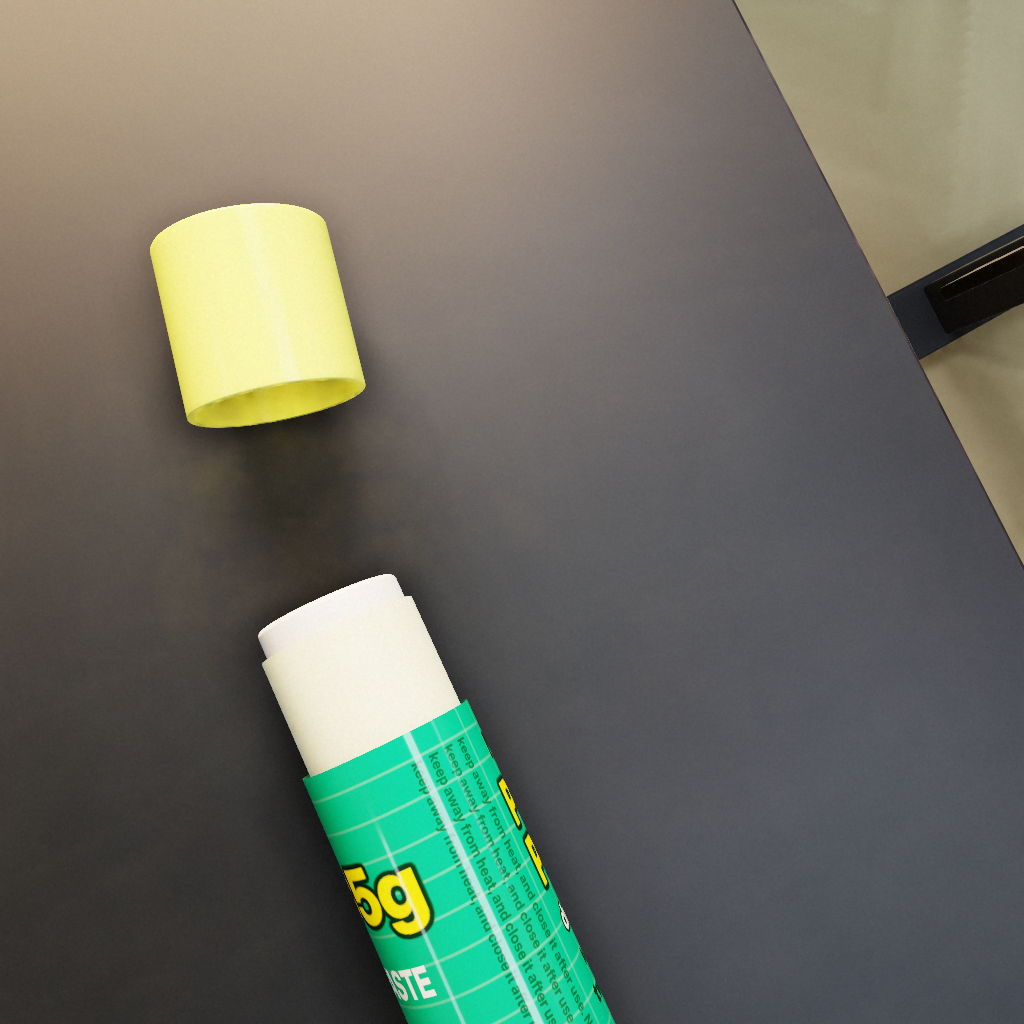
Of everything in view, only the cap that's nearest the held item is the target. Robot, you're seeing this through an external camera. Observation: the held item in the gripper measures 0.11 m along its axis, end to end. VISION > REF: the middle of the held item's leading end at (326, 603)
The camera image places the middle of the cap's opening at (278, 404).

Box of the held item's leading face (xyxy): [256, 572, 393, 634]
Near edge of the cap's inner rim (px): (274, 386)
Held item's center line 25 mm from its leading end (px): (387, 740)
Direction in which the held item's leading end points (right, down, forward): [-0.43, -0.90, 0.11]
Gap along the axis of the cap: 3.5 cm
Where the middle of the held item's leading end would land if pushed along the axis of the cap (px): (279, 404)
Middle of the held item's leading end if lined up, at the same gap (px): (325, 603)
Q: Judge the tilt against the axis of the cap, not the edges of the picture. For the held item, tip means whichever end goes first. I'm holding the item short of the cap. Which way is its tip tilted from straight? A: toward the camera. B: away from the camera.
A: B
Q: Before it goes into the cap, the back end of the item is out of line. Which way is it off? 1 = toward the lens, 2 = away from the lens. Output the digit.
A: 1
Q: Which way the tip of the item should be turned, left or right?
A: It should be turned to the right.
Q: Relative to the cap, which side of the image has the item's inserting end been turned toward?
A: Left
